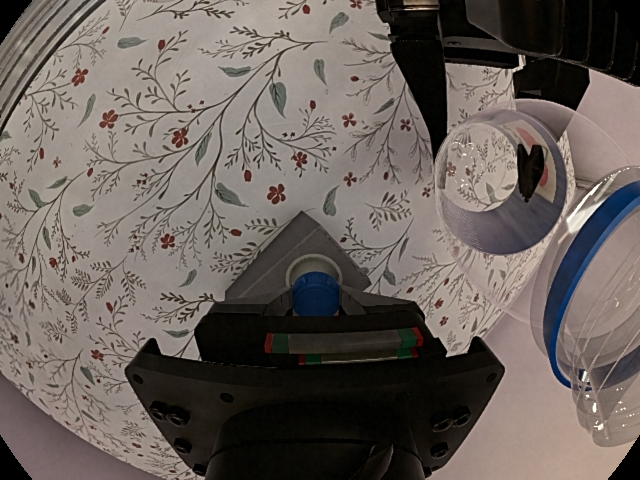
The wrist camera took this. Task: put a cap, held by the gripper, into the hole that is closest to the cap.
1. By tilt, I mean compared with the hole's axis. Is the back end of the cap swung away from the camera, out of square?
Yes
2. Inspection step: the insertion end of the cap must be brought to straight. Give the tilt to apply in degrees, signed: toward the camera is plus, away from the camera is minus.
-9°
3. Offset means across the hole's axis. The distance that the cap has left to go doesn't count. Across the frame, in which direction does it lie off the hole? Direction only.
right
